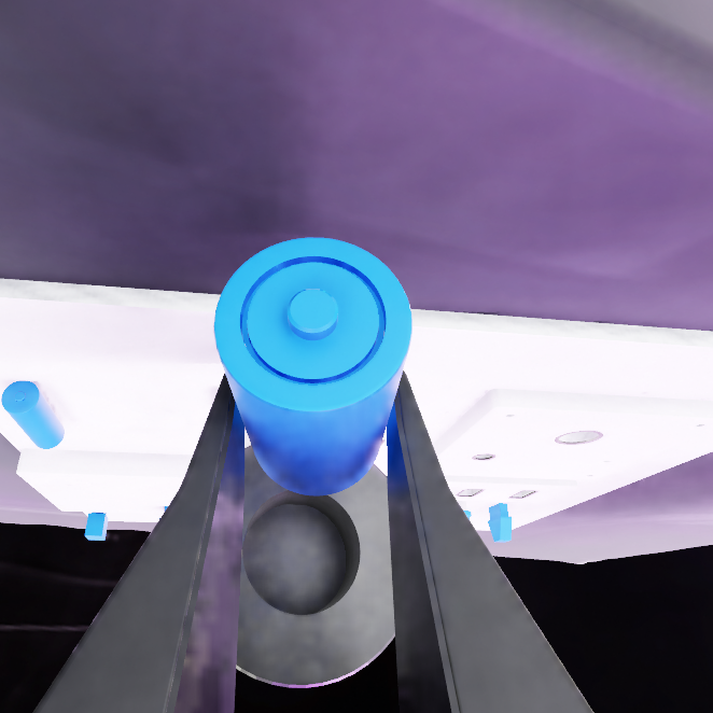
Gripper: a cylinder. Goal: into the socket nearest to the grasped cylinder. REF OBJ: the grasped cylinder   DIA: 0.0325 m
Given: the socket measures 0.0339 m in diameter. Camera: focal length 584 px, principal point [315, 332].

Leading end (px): [316, 430]
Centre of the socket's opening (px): [302, 548]
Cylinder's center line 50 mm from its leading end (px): [313, 339]
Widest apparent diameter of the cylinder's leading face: 130 px
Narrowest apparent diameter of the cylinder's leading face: 125 px
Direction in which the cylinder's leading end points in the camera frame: [0.01, 0.47, 0.88]

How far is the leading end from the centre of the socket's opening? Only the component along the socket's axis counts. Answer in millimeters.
Hard to tell when looking along the axis: roughly 31 to 49 mm. A look from the side would help.
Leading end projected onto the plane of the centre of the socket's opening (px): [299, 468]

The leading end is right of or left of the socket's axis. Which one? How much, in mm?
Left, 1.1 mm

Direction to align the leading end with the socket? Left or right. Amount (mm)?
Right, 1.1 mm

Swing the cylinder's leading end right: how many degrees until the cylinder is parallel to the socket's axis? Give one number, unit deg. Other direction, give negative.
-9

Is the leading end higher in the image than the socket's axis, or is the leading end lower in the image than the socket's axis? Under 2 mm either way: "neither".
Higher

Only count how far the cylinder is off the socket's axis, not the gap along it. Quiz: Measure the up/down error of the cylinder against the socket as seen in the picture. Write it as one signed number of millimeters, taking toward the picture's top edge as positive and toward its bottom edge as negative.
+23.1 mm
